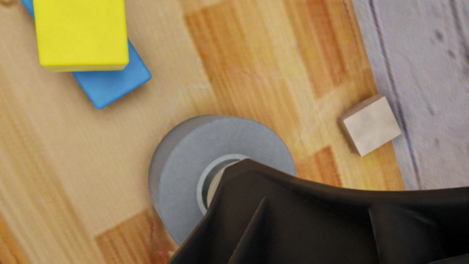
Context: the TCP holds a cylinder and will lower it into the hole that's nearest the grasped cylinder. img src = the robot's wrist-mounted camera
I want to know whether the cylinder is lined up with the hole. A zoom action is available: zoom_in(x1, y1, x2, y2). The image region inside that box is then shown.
zoom_in(130, 120, 270, 260)
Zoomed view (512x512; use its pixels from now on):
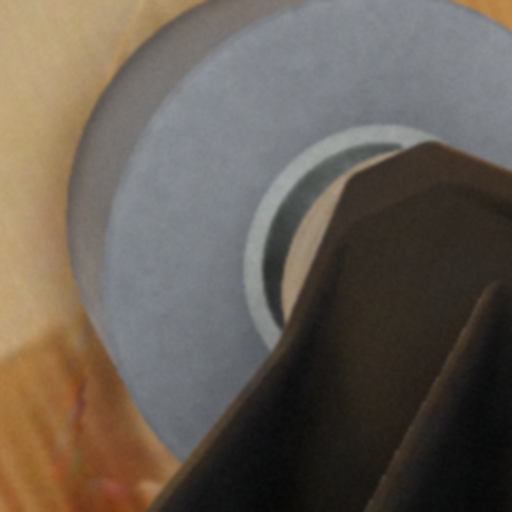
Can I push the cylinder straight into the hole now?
No. Tilt the cylinder's rear end 8 degrees left and 4 degrees up in the image, pivoting on its leading end. Shift the cylinder 5 mm right and 4 mm down in the image. Then slide it straight in.
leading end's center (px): [397, 273]
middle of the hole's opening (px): [376, 259]
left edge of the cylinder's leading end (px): [280, 291]
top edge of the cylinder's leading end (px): [402, 149]
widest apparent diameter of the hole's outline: 239 px
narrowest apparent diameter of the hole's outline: 215 px
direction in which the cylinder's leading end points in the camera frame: [-0.48, -0.15, 0.87]
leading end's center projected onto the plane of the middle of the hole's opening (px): [341, 236]
